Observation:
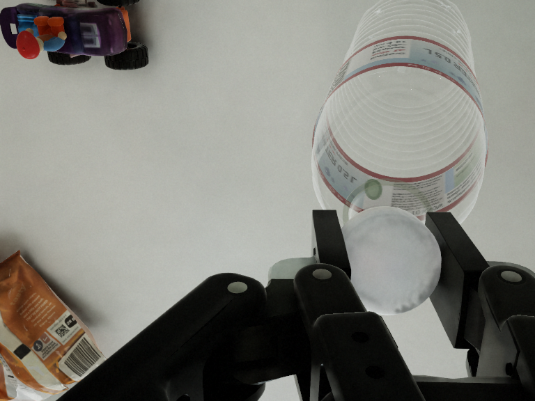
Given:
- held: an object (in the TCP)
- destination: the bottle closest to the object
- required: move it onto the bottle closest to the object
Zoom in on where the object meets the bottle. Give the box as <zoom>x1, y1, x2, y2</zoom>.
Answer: <zoom>340, 160, 520, 340</zoom>
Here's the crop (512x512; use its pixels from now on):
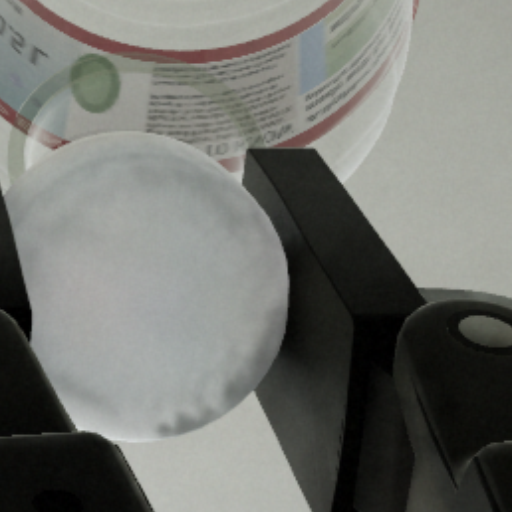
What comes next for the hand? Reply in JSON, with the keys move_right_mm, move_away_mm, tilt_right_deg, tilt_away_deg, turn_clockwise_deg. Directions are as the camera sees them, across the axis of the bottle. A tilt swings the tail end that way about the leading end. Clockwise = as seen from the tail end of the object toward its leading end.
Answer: {"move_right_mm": -0.5, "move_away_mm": -0.4, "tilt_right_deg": -12, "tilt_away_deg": 23, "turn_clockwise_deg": 0}
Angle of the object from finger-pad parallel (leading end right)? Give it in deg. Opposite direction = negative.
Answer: +0.8
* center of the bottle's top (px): [125, 221]
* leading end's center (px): [122, 271]
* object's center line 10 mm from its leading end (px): [140, 300]
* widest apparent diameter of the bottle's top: 223 px
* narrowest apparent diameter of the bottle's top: 178 px
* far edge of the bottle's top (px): [110, 307]
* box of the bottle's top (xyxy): [16, 127, 239, 309]
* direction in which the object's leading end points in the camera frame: [0.02, -0.17, 0.98]
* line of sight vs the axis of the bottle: 34.6°
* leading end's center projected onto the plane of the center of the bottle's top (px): [130, 225]
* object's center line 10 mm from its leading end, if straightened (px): [111, 334]
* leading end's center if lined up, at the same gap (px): [117, 267]
